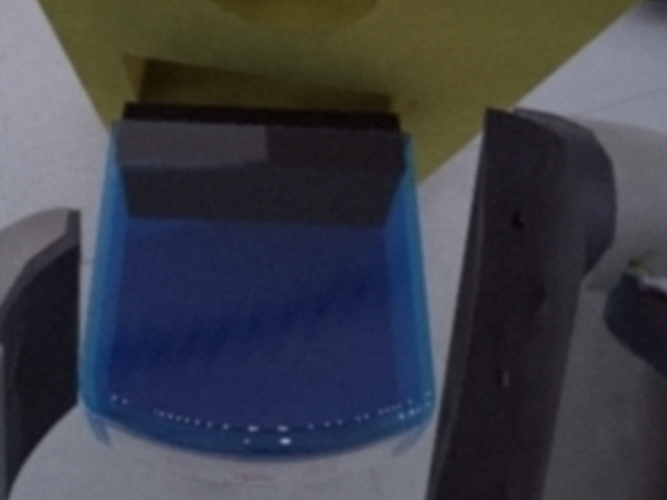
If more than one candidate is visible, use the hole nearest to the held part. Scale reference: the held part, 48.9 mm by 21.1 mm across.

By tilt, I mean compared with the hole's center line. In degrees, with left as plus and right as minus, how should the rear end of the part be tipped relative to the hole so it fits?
+6°
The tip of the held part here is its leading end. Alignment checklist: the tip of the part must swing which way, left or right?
right
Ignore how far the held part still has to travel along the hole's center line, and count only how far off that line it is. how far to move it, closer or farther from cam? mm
farther, 3.2 mm
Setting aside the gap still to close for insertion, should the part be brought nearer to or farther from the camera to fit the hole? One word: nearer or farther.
farther
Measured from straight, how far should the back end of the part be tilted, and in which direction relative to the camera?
24°, away from the camera
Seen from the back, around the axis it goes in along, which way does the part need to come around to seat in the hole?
Clockwise
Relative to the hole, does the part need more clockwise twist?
Yes.
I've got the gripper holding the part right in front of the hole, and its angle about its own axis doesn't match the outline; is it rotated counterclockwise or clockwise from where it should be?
It's rotated 2° counterclockwise from where it should be.
